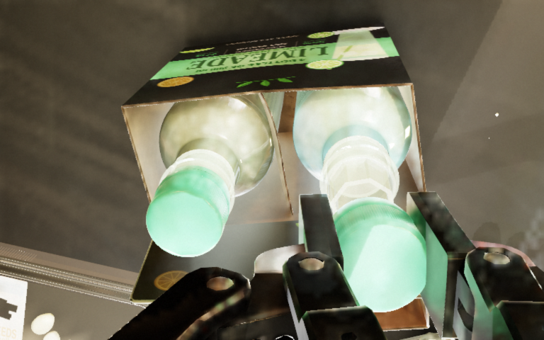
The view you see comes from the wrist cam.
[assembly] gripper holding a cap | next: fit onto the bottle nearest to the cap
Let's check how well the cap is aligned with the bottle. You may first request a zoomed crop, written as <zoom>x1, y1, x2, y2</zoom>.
<zoom>280, 130, 490, 340</zoom>
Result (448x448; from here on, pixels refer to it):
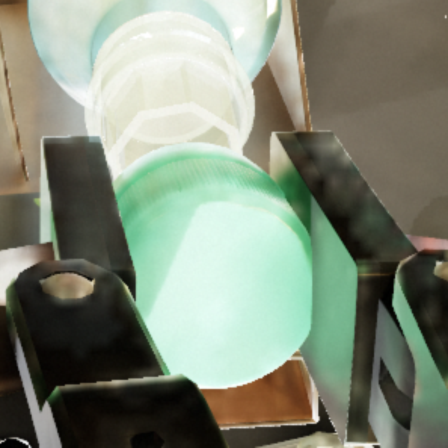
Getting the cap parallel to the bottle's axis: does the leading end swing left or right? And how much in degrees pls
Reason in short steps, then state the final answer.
Leading end at [189, 234]
10 mm back along its center line: [202, 262]
If it were straight, that would be at [195, 275]
The difference has a component of 8.5 px right
At about 8.36 px/mm, that's 8.5 / 8.36 = 1.0 mm
Its rear end leans asin(1.0 / 10) = 6° that way, so its leading end points left
=> 6° right
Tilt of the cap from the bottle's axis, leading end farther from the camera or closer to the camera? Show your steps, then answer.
Leading end at [189, 234]
10 mm back along its center line: [202, 262]
If it were straight, that would be at [195, 275]
The difference has a component of 10.6 px closer to the camera
At about 7.21 px/mm, that's 10.6 / 7.21 = 1.5 mm
Its rear end leans asin(1.5 / 10) = 9° that way, so its leading end points farther from the camera
=> farther
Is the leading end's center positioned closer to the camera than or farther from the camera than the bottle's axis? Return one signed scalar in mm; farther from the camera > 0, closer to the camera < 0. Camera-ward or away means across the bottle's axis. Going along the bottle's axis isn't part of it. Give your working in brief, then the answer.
Leading end at [189, 234], bottle at [177, 165]
Gap along the axis ≈ 23.7 mm
Pushed straight on, it lands at [177, 153]
Its miss has a component of 12.1 px closer to the camera
Scale that way ≈ 6.24 px/mm
Offset = 12.1 / 6.24 = 1.9 mm
=> -1.9
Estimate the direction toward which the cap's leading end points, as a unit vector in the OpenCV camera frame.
[-0.01, -0.23, 0.97]
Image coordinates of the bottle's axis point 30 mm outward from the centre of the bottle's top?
[193, 273]
